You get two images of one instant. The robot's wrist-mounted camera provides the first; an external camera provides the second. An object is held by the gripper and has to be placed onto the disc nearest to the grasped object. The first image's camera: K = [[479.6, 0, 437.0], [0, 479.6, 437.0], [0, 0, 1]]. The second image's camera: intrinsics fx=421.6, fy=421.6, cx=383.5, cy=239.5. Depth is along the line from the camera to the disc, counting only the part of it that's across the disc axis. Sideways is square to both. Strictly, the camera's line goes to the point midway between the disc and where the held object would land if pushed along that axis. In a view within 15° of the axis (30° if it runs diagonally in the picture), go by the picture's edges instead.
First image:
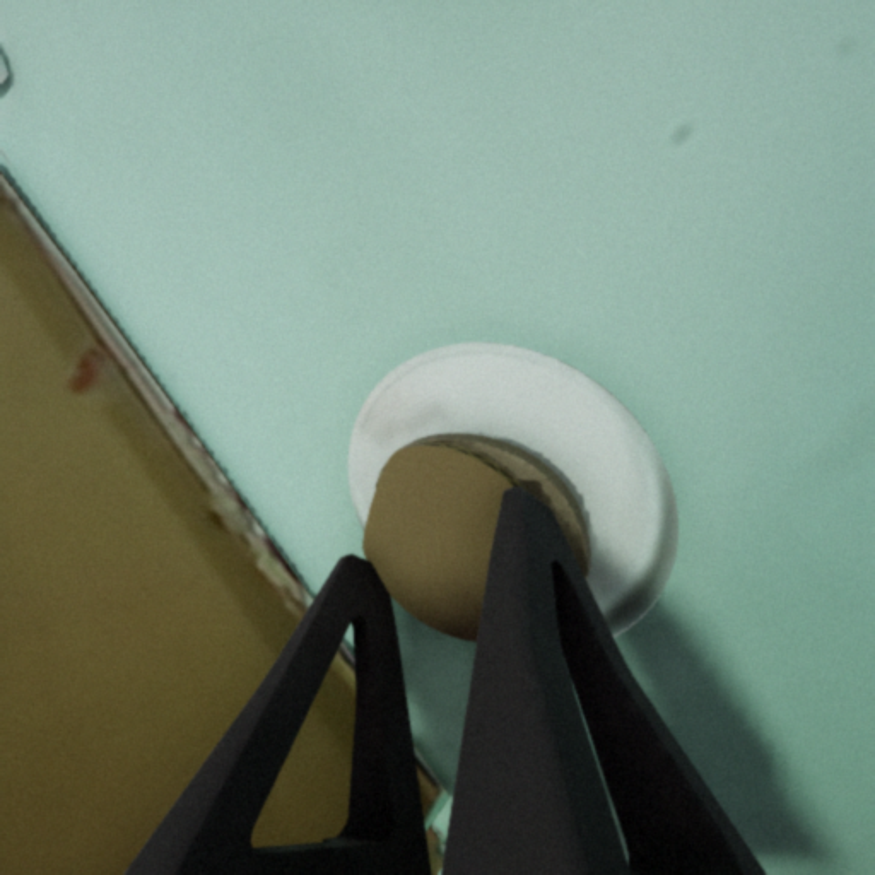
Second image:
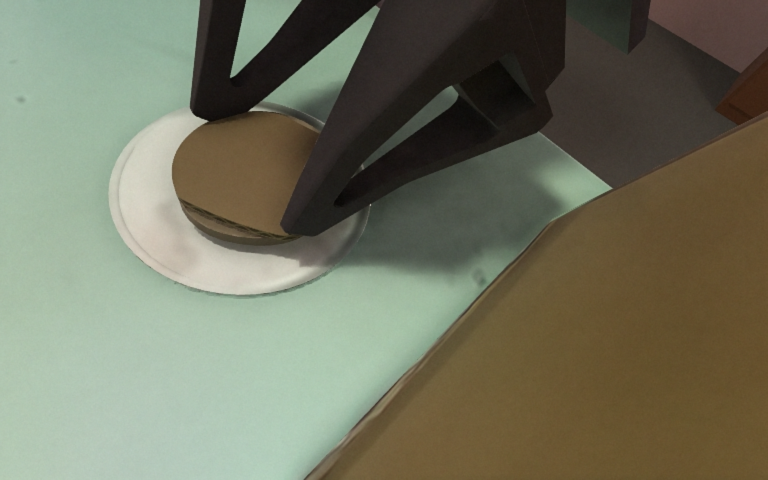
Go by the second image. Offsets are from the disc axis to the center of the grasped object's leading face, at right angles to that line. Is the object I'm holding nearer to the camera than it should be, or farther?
It's nearer than it should be.

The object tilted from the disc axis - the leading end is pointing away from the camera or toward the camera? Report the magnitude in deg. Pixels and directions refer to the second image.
0.7° away

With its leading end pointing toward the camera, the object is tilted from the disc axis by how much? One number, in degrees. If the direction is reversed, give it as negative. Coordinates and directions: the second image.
-0.7

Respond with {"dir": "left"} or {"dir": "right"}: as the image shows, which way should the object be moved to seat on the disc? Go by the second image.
{"dir": "left"}

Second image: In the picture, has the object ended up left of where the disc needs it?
No

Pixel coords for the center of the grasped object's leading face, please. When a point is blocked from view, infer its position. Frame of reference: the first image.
(449, 543)

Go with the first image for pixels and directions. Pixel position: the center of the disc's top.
(469, 540)

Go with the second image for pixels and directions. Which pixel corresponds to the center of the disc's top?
(260, 167)

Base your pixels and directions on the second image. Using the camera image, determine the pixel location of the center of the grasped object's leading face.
(263, 174)

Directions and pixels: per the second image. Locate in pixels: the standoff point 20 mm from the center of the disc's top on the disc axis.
(258, 120)

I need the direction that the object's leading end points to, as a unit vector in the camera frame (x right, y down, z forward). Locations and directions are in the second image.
[-0.22, 0.54, 0.81]

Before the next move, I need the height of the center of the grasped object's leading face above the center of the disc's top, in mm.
2

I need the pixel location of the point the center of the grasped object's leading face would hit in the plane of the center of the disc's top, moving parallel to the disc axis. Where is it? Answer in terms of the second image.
(263, 177)

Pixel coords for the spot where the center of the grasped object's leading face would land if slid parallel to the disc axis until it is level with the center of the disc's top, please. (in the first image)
(452, 540)
